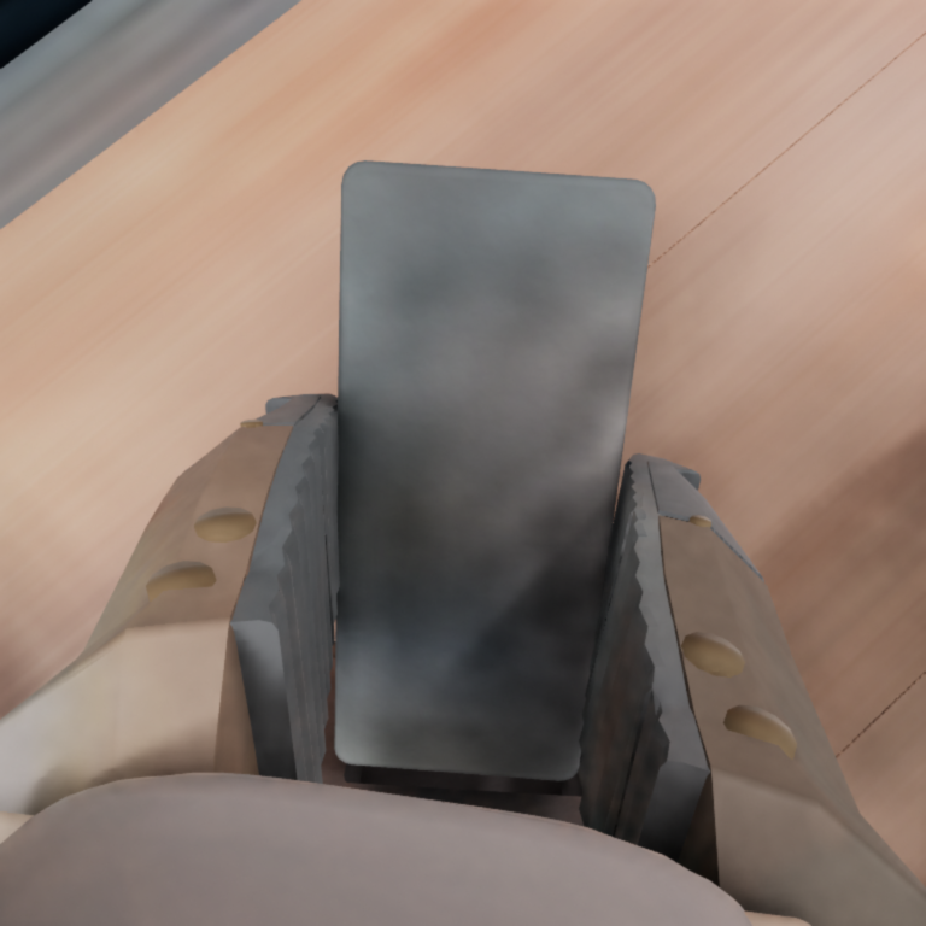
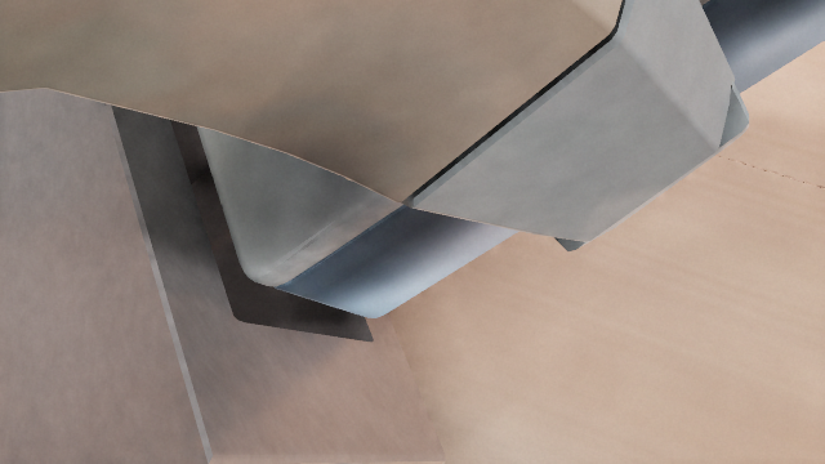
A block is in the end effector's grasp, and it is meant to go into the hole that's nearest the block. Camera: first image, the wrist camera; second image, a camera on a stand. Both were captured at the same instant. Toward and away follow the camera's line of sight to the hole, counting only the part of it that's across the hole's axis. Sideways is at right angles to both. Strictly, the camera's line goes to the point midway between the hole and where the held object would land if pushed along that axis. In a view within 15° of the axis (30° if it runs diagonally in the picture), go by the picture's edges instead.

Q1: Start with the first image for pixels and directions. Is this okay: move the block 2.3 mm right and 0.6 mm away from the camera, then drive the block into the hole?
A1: No. Tilt the block's rear end 5 degrees toward the camera, pivoting on its leading end. Then make that move, and guide it straight in.
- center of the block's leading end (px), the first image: (458, 726)
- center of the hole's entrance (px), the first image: (467, 733)
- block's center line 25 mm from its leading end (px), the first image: (465, 634)
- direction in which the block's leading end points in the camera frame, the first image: [-0.07, 0.95, 0.31]
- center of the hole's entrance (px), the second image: (261, 196)
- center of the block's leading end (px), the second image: (264, 177)
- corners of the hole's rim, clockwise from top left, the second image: (146, 46), (281, 104), (374, 342), (235, 321)
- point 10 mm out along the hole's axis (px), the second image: (302, 163)
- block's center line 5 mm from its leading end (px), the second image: (286, 162)
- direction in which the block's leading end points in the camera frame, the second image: [-0.79, 0.51, 0.33]
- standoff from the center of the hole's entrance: 2.2 mm
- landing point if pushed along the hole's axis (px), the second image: (255, 185)
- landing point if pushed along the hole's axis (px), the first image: (457, 734)
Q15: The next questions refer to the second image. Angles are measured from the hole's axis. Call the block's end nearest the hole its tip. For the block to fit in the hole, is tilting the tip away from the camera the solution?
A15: Yes
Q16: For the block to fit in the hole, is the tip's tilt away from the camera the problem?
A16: No
